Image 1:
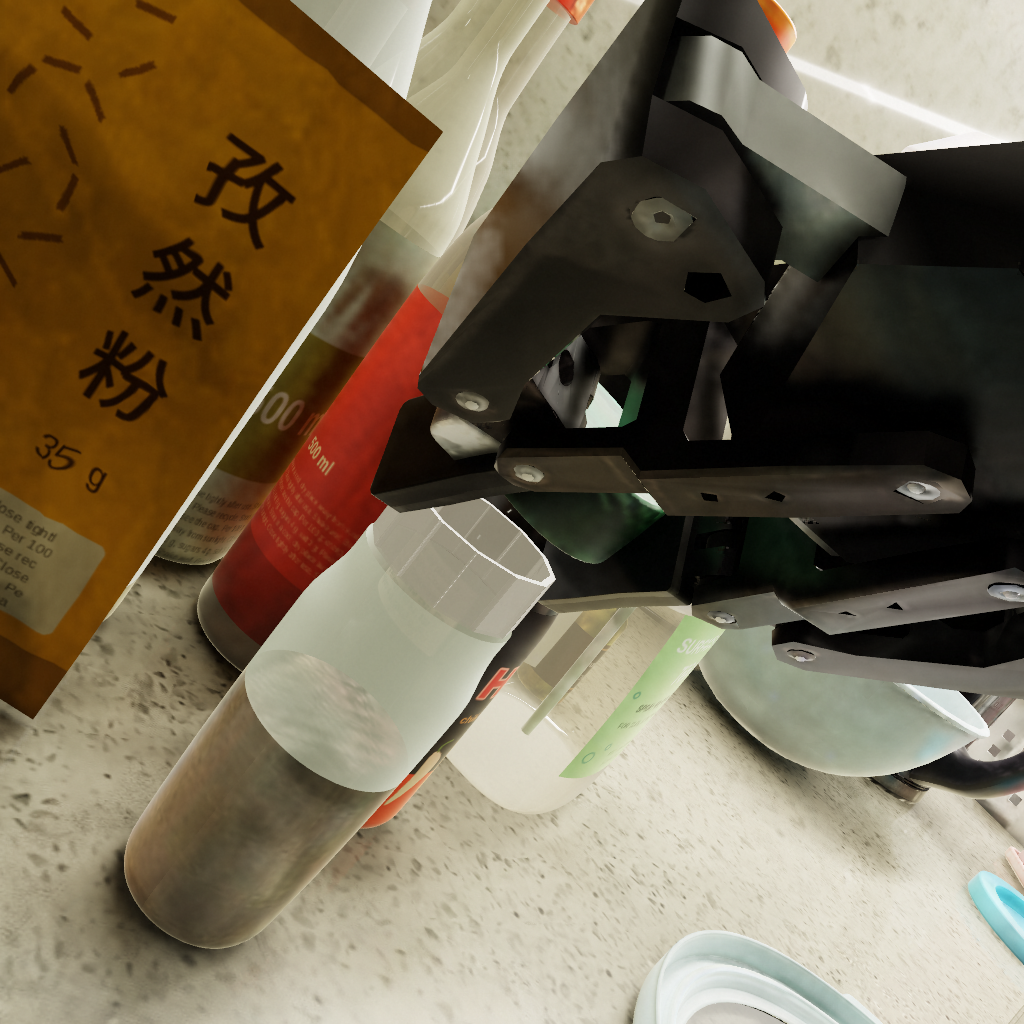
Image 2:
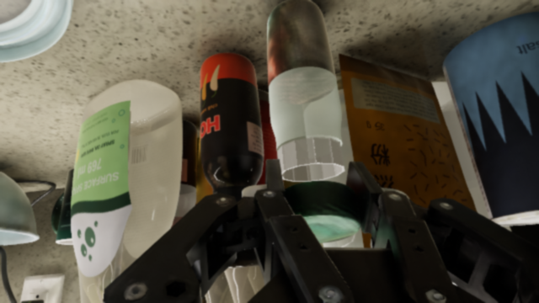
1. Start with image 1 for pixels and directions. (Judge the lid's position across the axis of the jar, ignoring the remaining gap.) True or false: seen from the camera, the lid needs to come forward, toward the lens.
False
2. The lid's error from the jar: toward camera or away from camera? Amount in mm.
Toward camera, 2.4 mm.
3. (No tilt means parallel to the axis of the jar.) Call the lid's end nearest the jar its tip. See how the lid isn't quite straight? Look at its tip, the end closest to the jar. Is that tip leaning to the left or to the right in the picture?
Left
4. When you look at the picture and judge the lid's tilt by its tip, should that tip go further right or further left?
The tip should go further right.
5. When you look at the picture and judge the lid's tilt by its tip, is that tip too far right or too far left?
The tip is too far left.
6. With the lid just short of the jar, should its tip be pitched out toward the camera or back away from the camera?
Out toward the camera
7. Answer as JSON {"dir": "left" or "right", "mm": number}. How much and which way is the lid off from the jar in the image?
{"dir": "right", "mm": 2.1}
